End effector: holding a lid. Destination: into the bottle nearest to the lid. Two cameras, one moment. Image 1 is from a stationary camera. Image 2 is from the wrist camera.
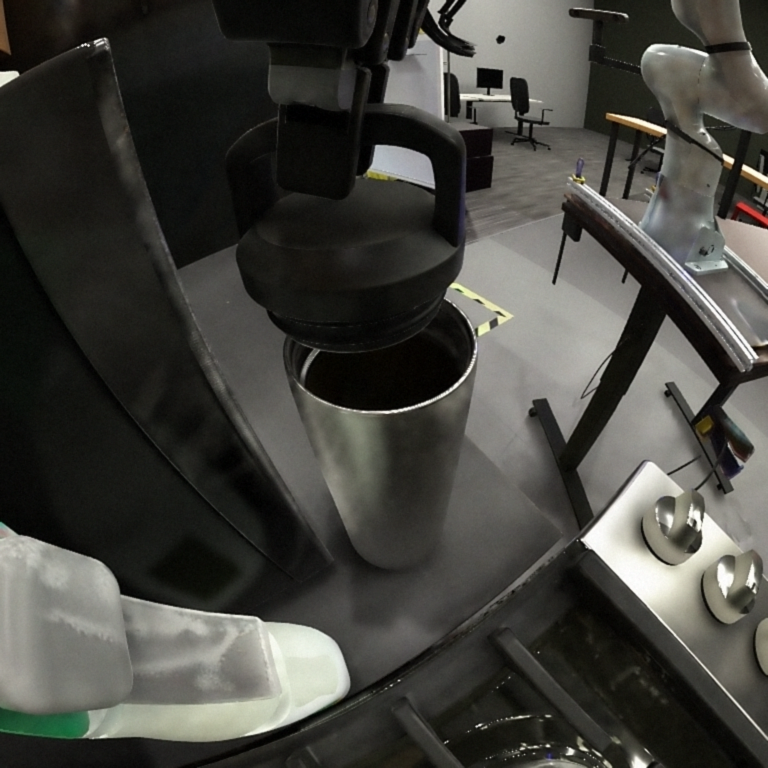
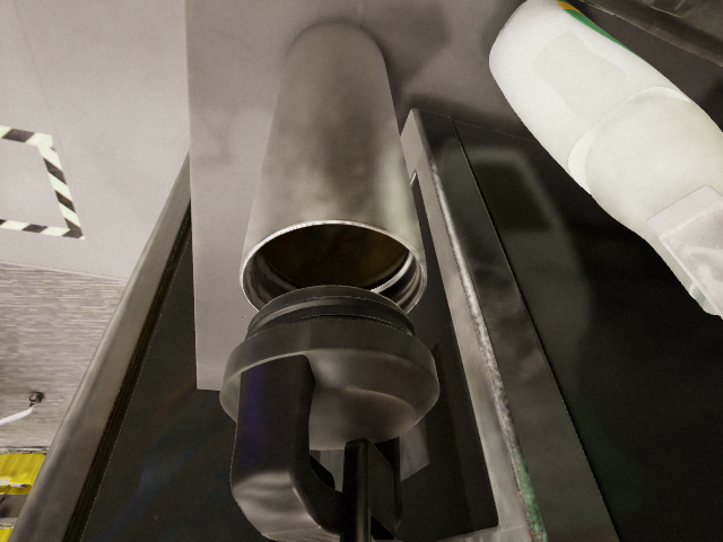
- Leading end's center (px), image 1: [356, 297]
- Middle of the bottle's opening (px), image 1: [379, 336]
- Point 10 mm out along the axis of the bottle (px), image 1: [378, 315]
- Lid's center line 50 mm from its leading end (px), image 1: [342, 166]
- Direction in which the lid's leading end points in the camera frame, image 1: [0.04, 0.65, 0.76]
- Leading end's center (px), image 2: [332, 331]
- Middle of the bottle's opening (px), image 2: [334, 289]
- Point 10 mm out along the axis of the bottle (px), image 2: [334, 310]
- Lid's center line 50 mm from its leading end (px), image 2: [331, 468]
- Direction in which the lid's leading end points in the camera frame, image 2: [-0.05, -0.75, 0.66]
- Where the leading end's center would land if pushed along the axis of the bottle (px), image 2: [332, 306]
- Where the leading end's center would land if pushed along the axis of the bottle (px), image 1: [359, 323]

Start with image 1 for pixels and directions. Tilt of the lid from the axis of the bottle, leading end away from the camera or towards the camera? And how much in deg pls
Away, 1°

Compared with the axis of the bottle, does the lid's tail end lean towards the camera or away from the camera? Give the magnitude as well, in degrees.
Towards, 1°

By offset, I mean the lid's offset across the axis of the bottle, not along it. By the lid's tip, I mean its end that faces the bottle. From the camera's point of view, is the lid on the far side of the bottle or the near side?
The far side

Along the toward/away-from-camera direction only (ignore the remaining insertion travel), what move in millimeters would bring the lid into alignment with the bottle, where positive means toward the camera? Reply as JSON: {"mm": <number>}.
{"mm": 9.0}

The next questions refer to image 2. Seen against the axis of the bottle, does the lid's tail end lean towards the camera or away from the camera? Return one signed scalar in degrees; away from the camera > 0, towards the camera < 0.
-1
